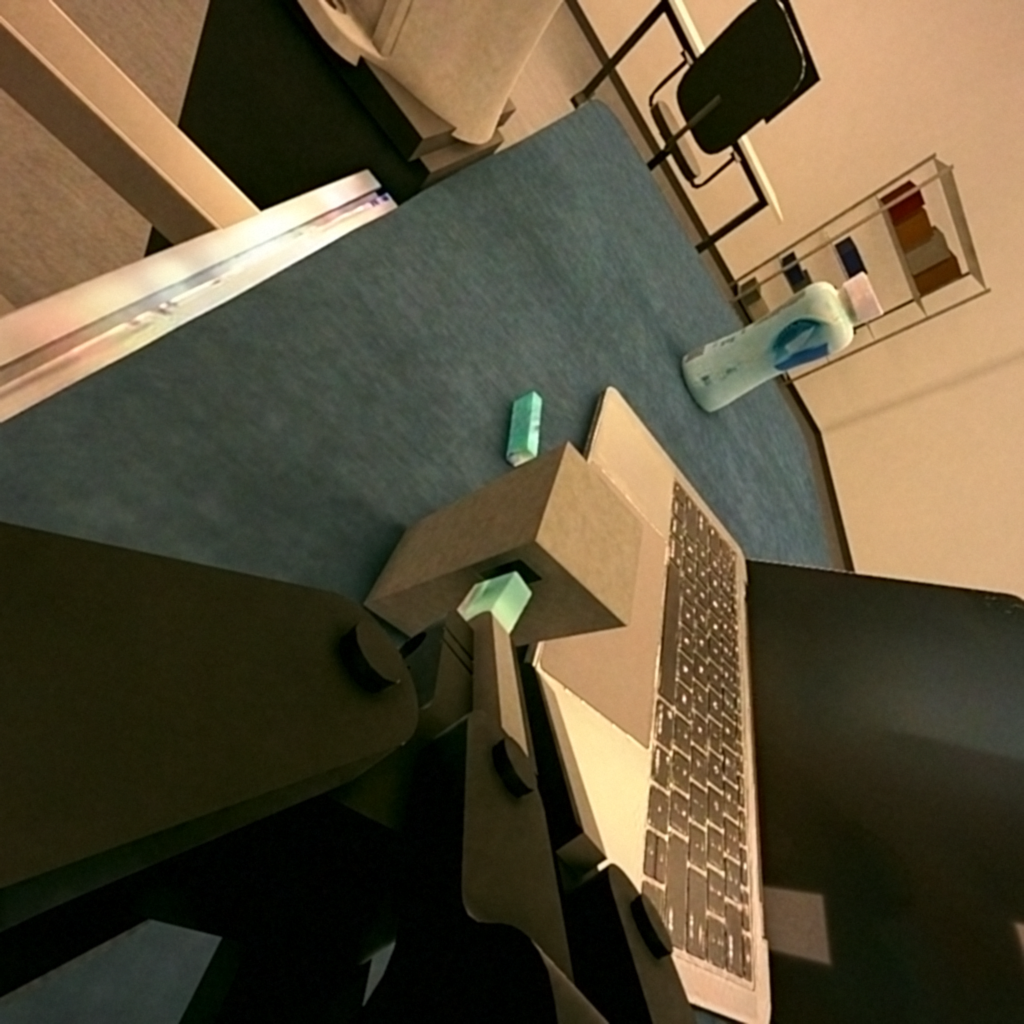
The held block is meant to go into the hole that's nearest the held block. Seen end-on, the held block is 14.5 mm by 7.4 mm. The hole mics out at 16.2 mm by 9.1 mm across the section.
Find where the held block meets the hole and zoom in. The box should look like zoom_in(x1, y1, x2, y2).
zoom_in(470, 540, 580, 650)
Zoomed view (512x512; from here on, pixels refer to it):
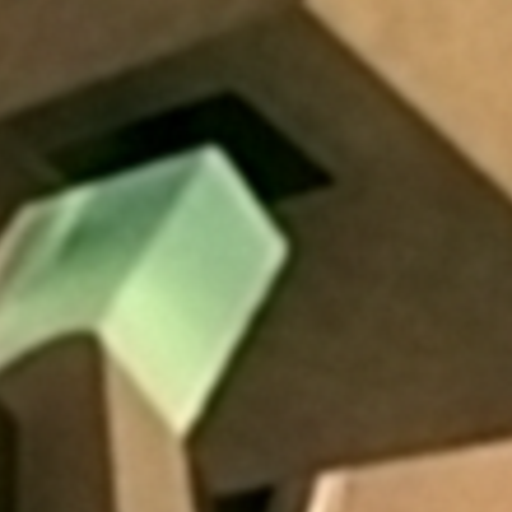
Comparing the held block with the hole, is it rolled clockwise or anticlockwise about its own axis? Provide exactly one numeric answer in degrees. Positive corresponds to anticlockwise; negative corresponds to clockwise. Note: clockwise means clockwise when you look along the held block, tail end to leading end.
-3
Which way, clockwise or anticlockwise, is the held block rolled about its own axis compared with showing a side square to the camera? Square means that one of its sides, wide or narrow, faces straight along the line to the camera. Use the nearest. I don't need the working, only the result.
Clockwise
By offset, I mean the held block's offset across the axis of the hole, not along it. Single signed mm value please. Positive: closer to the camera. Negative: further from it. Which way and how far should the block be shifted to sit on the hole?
-1.9
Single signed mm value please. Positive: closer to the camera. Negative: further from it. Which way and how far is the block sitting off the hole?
1.9
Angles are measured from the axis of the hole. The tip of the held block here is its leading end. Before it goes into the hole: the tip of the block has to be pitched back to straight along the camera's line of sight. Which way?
Toward the lens
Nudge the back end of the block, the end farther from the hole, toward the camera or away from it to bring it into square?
Away from it
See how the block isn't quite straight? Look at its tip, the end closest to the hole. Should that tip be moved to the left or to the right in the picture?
Left
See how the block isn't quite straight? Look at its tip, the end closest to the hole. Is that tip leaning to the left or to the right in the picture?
Right
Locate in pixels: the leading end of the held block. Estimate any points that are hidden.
(153, 225)
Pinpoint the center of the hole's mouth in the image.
(184, 169)
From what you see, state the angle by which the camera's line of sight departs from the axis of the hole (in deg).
58°
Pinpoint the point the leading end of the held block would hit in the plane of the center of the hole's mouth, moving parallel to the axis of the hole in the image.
(181, 148)
